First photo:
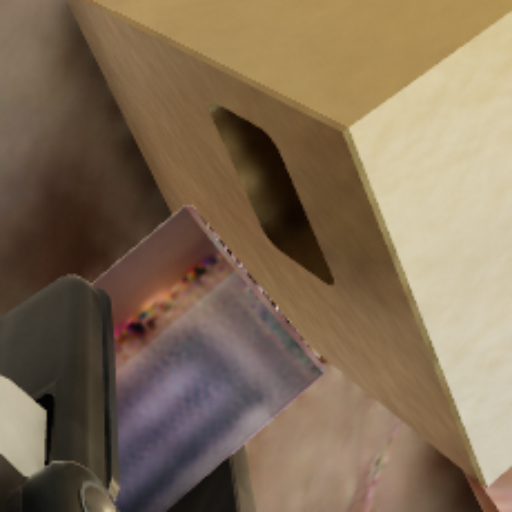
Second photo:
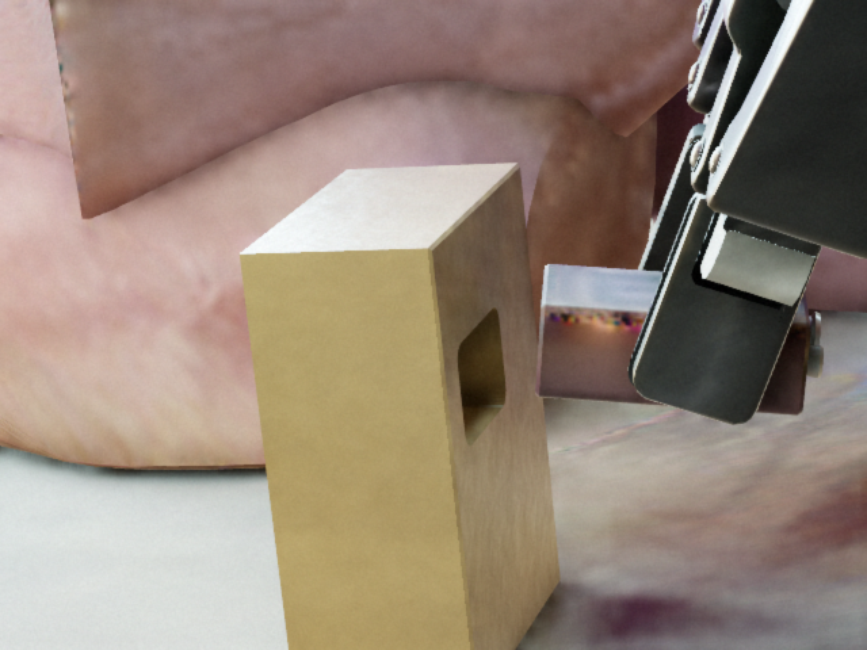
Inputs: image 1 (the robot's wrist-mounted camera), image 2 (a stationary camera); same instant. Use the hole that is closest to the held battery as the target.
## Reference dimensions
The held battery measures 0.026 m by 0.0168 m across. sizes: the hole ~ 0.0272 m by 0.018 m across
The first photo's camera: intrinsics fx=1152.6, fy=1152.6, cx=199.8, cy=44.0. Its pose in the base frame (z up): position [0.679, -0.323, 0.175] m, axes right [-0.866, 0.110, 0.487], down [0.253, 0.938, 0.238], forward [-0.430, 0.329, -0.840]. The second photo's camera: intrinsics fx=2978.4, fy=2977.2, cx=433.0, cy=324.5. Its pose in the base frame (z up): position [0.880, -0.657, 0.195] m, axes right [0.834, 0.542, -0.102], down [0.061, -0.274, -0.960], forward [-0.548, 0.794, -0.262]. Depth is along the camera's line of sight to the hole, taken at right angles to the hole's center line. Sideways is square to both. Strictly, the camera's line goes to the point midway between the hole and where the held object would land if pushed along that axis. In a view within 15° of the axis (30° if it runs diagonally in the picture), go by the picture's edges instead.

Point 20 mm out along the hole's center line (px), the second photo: (596, 373)
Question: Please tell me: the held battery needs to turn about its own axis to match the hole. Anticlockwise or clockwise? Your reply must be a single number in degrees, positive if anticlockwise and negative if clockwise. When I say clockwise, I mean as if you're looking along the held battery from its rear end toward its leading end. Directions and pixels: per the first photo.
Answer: -3
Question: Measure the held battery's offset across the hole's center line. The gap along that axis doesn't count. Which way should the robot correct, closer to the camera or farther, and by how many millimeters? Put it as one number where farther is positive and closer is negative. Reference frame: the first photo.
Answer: +1 mm
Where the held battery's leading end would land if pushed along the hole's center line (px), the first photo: (310, 246)
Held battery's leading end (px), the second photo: (540, 329)
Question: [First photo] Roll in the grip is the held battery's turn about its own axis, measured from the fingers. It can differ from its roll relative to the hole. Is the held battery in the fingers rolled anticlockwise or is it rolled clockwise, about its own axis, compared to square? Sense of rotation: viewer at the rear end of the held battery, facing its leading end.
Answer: Clockwise
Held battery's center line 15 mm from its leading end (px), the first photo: (170, 360)
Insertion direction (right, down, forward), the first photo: [0.80, -0.52, 0.31]
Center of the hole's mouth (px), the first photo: (270, 193)
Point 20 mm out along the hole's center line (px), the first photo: (151, 278)
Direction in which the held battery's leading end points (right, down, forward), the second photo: [-1.00, -0.07, 0.04]
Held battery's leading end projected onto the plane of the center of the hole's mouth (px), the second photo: (488, 330)
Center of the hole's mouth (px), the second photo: (482, 375)
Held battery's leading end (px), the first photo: (257, 285)
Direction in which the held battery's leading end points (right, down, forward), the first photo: [0.77, -0.64, 0.08]
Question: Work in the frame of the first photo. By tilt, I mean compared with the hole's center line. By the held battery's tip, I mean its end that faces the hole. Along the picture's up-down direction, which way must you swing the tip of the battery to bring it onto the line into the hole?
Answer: Downward
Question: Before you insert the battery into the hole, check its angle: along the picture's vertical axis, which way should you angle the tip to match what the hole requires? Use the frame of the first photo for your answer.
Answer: Down
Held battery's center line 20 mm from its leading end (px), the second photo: (656, 337)
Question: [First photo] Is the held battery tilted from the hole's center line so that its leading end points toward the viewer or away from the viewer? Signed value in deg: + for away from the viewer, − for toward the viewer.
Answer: -15
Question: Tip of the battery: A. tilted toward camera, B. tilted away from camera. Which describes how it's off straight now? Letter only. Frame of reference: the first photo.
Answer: A
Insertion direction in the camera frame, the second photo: [-0.96, 0.02, 0.29]
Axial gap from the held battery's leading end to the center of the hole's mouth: 9 mm
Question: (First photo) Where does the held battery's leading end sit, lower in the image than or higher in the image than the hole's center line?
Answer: Lower
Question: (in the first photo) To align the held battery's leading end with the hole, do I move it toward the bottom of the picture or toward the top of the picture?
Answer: Up
